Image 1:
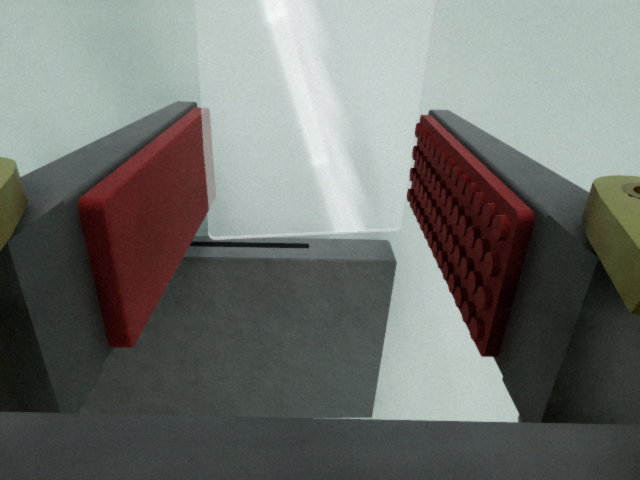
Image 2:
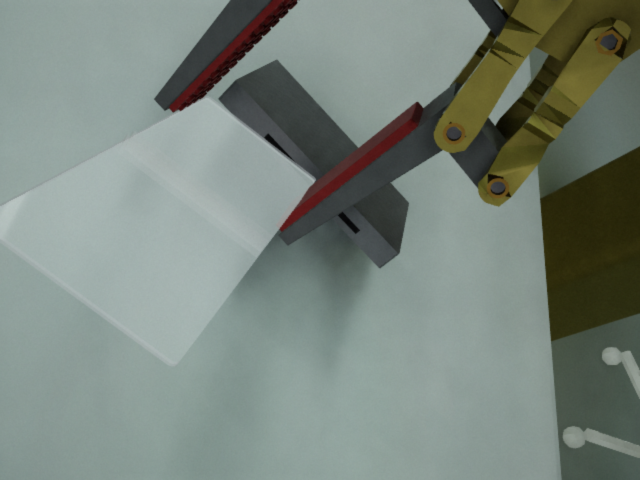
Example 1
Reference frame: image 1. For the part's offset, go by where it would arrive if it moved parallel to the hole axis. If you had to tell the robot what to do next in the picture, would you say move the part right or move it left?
I'd say move it left.

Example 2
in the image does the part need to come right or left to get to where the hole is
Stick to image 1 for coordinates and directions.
left

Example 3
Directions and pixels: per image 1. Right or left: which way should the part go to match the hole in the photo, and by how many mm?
Left, 24.3 mm

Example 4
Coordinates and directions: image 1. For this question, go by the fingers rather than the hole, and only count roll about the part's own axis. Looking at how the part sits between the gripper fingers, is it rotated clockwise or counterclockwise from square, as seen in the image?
Counterclockwise

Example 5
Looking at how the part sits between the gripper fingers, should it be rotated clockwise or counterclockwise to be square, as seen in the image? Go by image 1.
Clockwise

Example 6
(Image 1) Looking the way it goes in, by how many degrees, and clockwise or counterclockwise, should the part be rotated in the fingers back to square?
It should be rotated 13° clockwise back to square.

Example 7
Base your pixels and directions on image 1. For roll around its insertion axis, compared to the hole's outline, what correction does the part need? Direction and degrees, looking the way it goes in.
Clockwise 10°

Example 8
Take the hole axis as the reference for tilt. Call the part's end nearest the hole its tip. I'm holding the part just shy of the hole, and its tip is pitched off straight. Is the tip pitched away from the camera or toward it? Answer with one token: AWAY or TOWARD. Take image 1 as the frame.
TOWARD

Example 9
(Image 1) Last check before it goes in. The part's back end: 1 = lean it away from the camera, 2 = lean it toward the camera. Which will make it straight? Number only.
2
